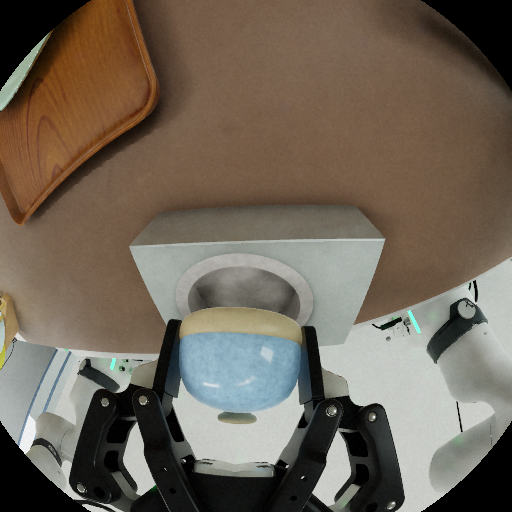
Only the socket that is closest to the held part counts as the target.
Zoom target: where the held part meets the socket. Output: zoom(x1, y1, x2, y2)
zoom(100, 250, 360, 510)
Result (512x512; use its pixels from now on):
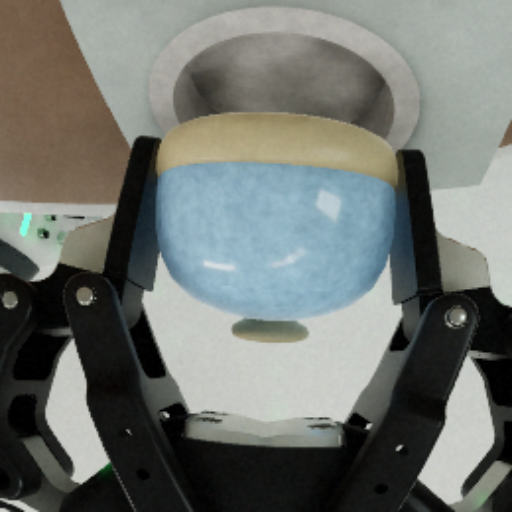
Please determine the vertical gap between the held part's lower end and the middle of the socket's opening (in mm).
12.5 mm
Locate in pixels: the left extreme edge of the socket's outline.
(173, 107)
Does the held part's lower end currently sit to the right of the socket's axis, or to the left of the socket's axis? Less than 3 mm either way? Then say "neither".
neither
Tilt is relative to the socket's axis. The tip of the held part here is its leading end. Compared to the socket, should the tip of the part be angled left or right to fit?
Right.
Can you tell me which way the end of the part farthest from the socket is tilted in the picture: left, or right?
Right
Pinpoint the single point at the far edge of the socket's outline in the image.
(277, 177)
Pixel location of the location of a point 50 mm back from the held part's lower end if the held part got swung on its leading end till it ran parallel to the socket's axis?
(263, 334)
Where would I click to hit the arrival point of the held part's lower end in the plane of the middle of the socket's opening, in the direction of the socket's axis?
(281, 120)
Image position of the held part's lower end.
(278, 154)
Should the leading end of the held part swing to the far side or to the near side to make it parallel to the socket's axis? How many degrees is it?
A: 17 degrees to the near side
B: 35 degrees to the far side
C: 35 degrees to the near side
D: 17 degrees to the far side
D
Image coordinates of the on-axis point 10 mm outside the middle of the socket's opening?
(280, 147)
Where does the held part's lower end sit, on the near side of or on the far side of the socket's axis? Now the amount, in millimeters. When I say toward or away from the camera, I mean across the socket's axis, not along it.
far side, 0.2 mm
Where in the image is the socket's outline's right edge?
(391, 127)
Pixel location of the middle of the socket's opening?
(282, 120)
